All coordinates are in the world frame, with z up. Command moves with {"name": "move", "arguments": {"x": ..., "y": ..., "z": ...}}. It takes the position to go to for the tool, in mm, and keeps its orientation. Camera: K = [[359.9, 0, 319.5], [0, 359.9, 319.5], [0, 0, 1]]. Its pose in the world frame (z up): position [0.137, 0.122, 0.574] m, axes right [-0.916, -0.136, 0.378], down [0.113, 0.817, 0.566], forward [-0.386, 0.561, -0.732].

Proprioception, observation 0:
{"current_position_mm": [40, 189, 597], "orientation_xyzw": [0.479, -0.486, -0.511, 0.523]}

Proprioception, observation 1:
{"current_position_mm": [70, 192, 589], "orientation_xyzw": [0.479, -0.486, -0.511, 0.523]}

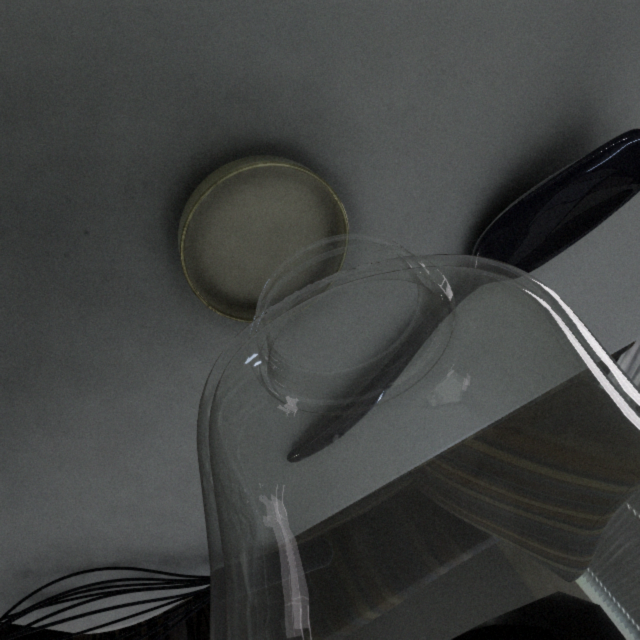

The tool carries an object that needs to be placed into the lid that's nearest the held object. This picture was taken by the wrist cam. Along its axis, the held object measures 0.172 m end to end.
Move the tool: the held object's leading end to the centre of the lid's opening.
{"name": "move", "arguments": {"x": 85, "y": 186, "z": 554}}

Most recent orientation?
[0.479, -0.486, -0.511, 0.523]
